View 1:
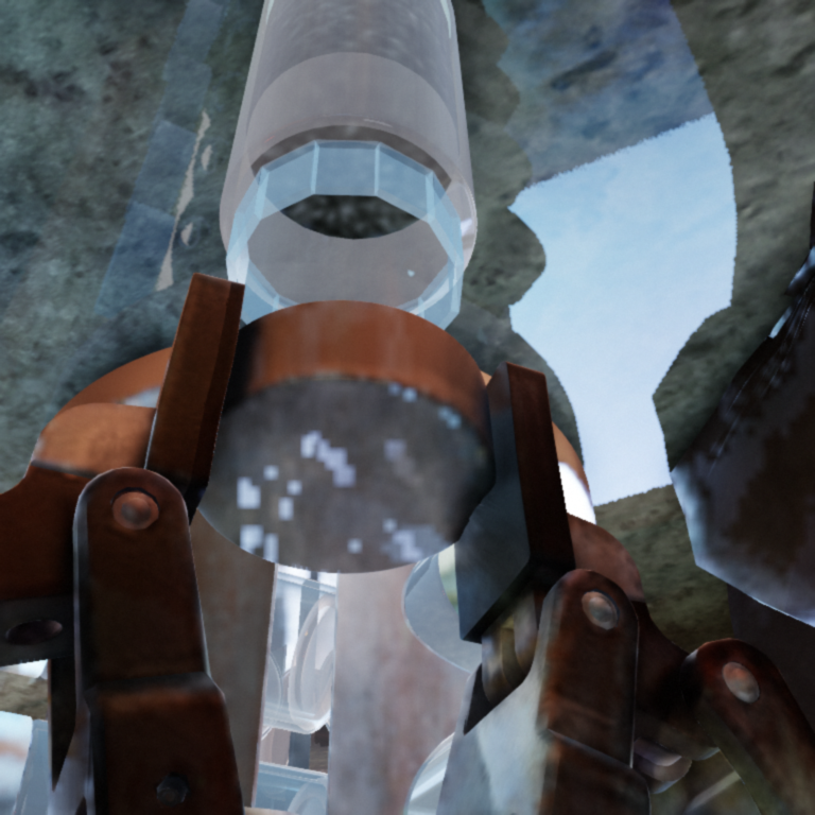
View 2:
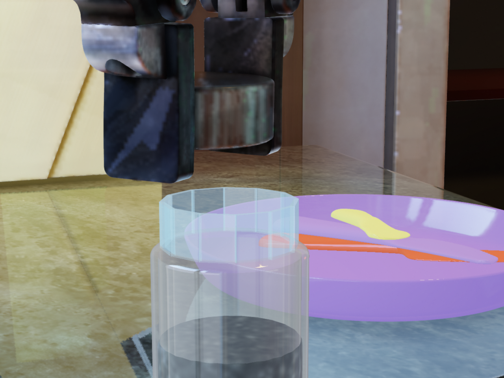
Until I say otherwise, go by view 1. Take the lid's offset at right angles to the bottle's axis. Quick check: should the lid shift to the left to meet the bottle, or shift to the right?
It should shift to the left.
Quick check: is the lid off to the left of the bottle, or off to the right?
It's off to the right.
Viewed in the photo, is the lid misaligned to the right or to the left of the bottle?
Right
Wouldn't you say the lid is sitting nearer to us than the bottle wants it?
No
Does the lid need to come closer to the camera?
Yes.
